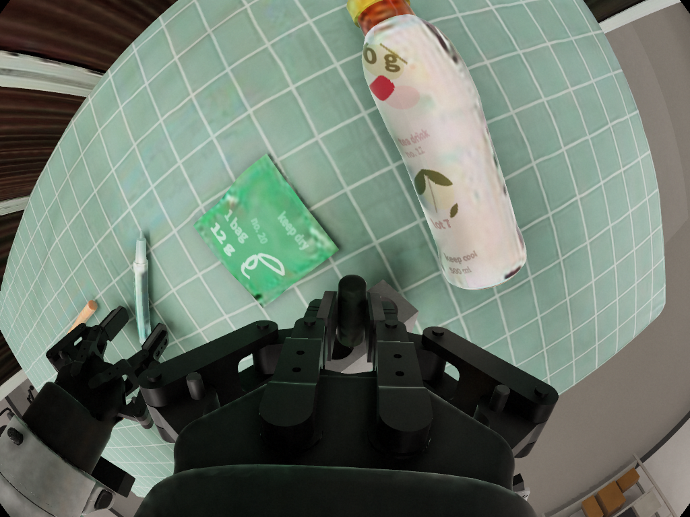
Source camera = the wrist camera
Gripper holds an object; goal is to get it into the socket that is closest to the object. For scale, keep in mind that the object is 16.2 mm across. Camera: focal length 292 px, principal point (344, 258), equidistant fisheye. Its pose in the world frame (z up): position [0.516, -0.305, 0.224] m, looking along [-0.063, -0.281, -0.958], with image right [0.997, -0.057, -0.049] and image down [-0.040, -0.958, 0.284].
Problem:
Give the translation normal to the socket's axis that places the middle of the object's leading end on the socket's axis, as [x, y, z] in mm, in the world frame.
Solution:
[-8.8, -0.7, 1.8]

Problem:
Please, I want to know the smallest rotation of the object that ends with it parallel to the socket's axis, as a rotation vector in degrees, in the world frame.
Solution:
[12, -1, 1]

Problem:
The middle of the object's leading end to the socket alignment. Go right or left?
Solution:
Left

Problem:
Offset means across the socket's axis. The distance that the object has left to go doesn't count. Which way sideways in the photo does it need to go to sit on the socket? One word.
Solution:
left

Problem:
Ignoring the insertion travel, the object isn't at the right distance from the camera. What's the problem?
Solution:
It's too far from the camera.

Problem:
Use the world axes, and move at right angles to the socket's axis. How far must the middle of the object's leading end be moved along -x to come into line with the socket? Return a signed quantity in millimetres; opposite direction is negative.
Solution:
+9

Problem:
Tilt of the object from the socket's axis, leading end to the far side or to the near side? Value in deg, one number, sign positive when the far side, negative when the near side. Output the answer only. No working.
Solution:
-12

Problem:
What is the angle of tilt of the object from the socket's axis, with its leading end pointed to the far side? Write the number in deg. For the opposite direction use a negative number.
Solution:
-12

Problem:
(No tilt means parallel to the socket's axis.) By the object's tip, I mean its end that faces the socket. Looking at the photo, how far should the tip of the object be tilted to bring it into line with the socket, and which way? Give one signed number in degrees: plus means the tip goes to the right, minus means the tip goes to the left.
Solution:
3°

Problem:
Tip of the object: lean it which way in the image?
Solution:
Right
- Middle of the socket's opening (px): (336, 343)
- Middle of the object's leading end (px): (350, 336)
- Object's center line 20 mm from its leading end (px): (351, 313)
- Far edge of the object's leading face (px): (349, 325)
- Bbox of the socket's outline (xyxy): [318, 327, 354, 359]
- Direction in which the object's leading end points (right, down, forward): [0.00, 0.80, 0.60]
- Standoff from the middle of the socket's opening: 6 mm
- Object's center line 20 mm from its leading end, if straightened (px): (350, 319)
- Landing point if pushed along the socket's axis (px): (350, 340)
